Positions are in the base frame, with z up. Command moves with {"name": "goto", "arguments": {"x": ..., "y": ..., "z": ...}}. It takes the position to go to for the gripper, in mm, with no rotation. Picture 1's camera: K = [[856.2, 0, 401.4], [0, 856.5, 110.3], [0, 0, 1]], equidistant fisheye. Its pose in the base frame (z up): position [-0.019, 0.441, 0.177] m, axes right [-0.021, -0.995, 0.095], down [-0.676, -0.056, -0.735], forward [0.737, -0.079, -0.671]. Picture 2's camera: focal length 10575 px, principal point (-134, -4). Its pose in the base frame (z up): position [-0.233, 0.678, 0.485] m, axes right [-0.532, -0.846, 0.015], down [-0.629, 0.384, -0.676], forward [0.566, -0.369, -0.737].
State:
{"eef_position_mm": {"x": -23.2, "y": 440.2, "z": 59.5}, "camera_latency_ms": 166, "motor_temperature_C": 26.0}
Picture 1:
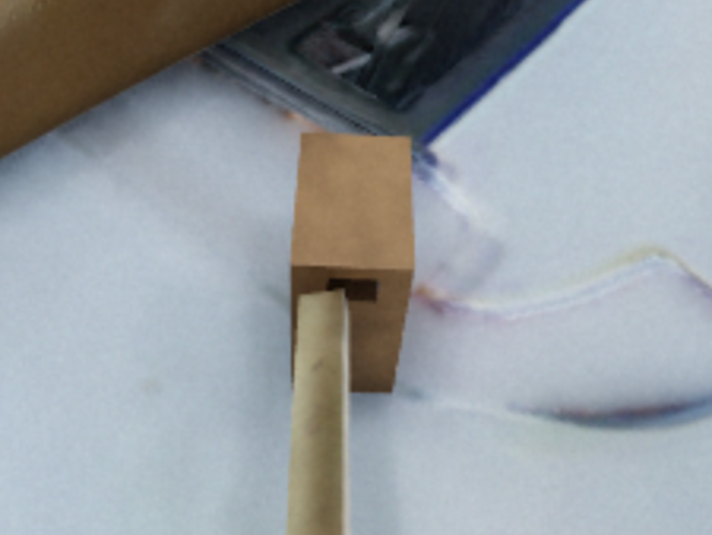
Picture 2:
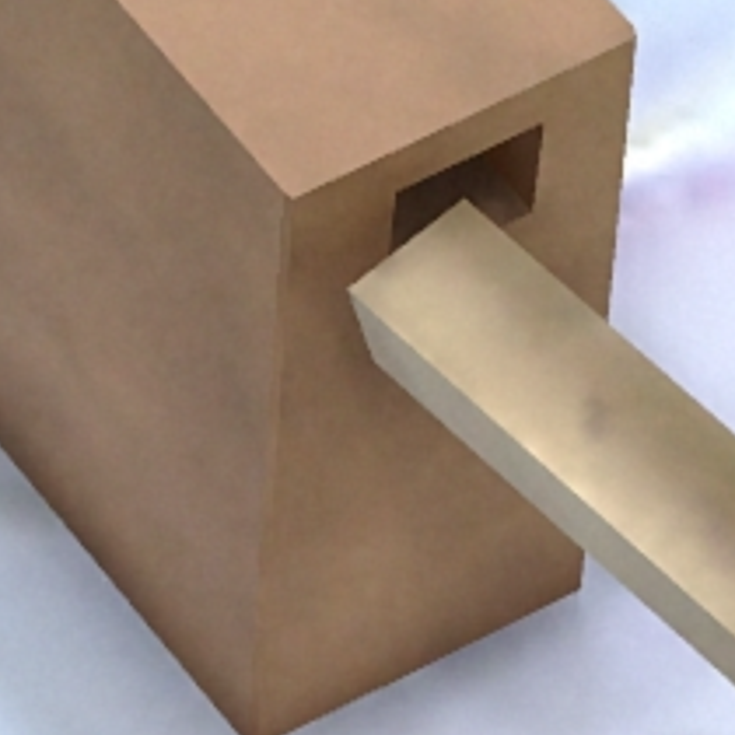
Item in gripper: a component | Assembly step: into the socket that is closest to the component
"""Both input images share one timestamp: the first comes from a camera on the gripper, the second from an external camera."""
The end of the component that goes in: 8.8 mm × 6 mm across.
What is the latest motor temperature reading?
26.0 C
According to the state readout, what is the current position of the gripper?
{"x": -23.2, "y": 440.2, "z": 59.5}
